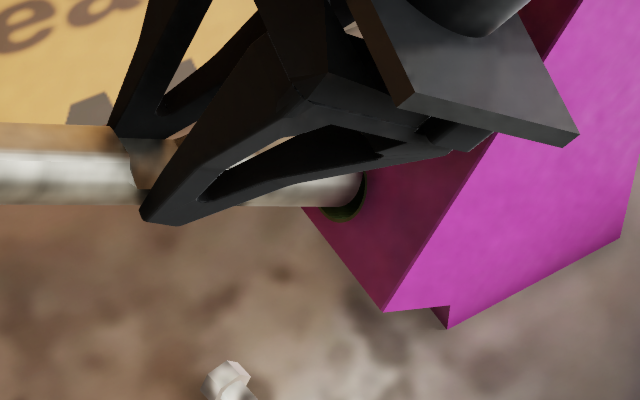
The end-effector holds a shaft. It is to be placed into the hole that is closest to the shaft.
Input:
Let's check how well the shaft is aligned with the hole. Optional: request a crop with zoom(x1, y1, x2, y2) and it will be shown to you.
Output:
zoom(260, 80, 430, 250)
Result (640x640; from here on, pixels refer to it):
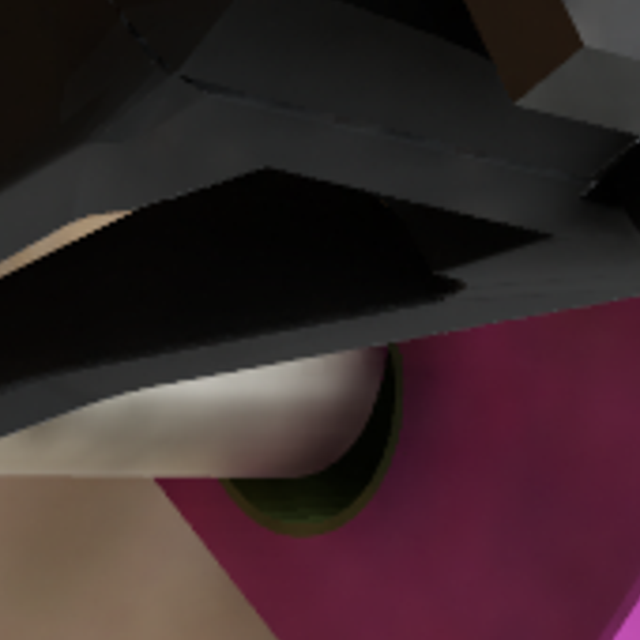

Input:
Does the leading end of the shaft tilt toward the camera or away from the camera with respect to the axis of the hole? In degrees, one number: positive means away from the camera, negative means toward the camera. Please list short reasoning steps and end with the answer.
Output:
If it were straight, the shaft would be seen about 46° from end-on
It's seen about 48° from end-on
Its rear end leans 48 - 46 = 2° away from the camera, so its leading end points toward the camera
Answer: -2

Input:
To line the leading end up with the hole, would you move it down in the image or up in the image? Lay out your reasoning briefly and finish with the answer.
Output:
Leading end at (308, 341), hole at (297, 385)
Gap along the axis ≈ 1.5 mm
Pushed straight in, it lands at (323, 341)
Its miss has a component of 43.5 px up in the image
Scale that way ≈ 13.54 px/mm
Offset = 43.5 / 13.54 = 3.2 mm
Answer: down

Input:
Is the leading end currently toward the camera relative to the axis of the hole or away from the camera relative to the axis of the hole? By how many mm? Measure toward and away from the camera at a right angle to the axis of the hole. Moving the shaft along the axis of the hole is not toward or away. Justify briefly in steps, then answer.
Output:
Leading end at (308, 341), hole at (297, 385)
Gap along the axis ≈ 1.5 mm
Pushed straight in, it lands at (323, 341)
Its miss has a component of 27.8 px toward the camera
Scale that way ≈ 9.4 px/mm
Offset = 27.8 / 9.4 = 3.0 mm
Answer: toward, 3.0 mm
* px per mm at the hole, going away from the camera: 9.4
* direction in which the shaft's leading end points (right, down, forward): [0.75, 0.01, 0.66]
